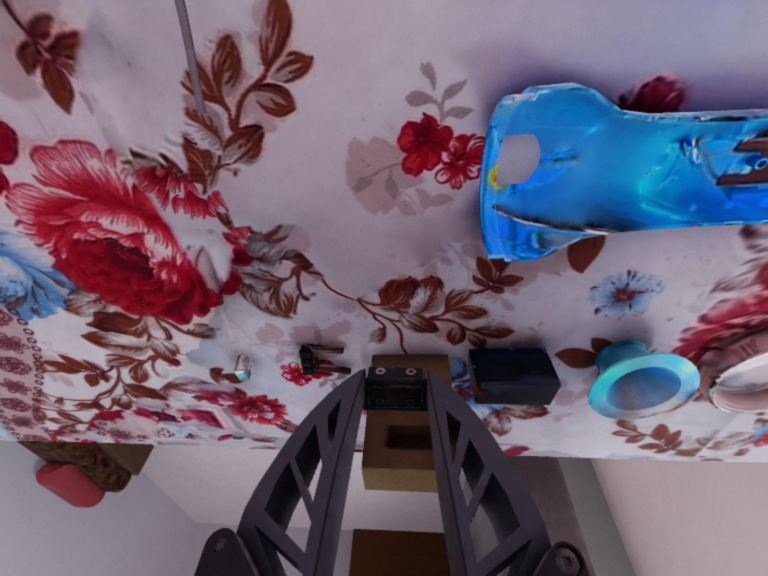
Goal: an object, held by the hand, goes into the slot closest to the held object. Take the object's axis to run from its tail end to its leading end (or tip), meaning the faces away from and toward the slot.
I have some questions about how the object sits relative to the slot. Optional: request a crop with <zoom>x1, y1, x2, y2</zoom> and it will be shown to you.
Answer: <zoom>340, 350, 480, 490</zoom>
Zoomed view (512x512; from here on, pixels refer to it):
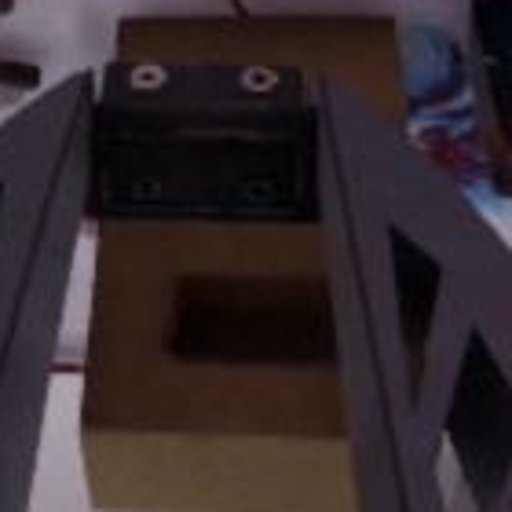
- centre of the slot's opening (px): [262, 318]
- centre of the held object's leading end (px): [203, 192]
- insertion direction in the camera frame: [0.04, 0.77, 0.64]
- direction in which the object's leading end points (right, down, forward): [0.02, 0.91, 0.42]

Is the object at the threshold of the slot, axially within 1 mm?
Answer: no
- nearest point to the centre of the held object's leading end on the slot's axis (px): [267, 159]
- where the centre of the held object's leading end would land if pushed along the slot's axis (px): [208, 350]

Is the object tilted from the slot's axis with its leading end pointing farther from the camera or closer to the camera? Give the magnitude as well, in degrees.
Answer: 15° closer

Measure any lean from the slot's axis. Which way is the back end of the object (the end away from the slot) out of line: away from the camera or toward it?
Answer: Away from the camera

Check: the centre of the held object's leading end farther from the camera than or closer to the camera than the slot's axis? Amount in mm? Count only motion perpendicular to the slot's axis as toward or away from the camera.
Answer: 4 mm closer

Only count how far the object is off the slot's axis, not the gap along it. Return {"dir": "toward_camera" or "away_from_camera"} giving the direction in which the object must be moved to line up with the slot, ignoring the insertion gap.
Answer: {"dir": "away_from_camera"}

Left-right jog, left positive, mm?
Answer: -7 mm

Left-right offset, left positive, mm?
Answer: 7 mm
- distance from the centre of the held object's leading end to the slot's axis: 8 mm
